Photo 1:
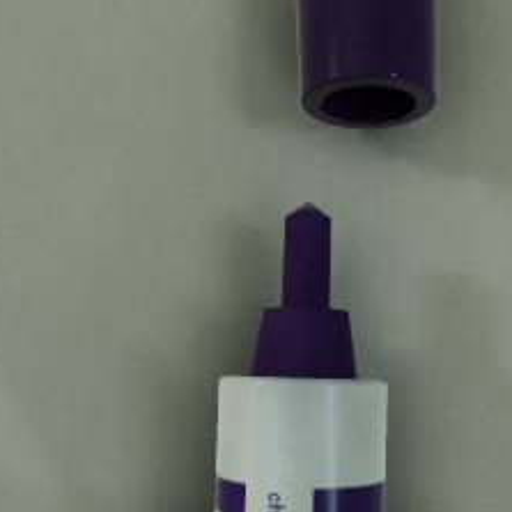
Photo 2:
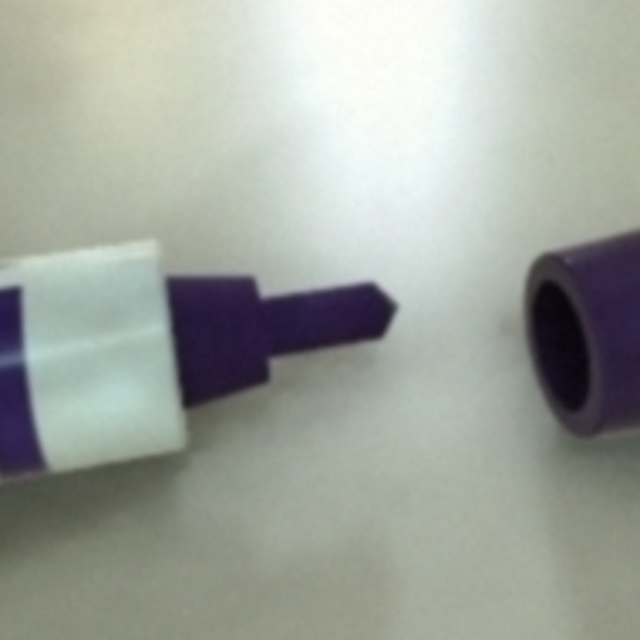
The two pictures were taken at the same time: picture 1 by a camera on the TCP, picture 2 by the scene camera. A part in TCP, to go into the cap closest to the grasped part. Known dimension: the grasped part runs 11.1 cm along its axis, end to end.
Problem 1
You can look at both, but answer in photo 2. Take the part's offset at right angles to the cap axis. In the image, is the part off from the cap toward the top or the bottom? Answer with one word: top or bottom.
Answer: top
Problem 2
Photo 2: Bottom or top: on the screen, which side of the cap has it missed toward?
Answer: top
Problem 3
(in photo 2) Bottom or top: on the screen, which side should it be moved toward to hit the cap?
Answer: bottom
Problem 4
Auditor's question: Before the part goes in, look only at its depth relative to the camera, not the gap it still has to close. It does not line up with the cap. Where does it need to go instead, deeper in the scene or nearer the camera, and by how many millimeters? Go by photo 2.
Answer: Nearer the camera, 4.0 mm
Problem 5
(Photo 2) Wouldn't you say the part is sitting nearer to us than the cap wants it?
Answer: No
